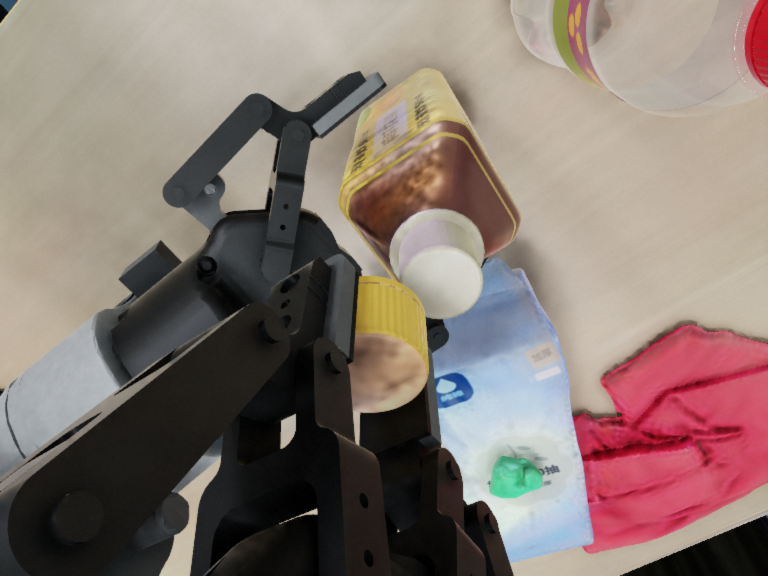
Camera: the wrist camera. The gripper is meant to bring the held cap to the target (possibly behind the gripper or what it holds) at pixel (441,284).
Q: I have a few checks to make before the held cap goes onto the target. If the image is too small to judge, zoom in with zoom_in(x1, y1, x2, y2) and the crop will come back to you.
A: zoom_in(180, 130, 520, 470)
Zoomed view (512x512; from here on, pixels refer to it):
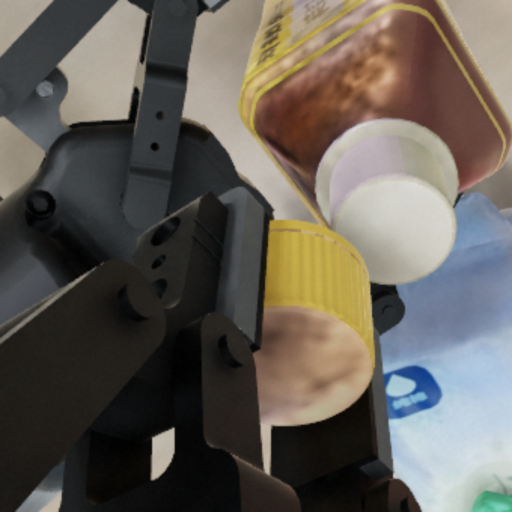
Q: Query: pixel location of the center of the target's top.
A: (393, 233)
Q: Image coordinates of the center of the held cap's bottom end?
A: (286, 284)
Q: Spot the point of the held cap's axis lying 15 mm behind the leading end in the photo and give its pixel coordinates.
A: (284, 340)
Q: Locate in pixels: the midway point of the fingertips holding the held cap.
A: (271, 302)
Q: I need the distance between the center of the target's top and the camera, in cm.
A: 16.7 cm
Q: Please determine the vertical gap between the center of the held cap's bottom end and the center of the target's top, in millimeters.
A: 11 mm
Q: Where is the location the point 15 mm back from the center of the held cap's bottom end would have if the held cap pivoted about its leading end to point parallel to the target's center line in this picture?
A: (282, 330)
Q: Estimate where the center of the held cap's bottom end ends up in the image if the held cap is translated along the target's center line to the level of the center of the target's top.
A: (288, 256)
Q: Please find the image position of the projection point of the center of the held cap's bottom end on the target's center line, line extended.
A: (398, 260)
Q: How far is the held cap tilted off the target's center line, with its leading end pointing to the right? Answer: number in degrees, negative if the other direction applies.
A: -1
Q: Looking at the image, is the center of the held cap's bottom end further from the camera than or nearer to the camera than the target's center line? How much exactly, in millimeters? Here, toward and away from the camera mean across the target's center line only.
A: Further, 5 mm
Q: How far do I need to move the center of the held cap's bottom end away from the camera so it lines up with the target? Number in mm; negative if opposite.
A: -5
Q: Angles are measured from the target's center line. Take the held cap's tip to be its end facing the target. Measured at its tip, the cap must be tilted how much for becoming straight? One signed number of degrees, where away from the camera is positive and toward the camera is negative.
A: +10°
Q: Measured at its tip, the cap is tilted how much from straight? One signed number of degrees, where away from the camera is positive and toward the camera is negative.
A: -10°
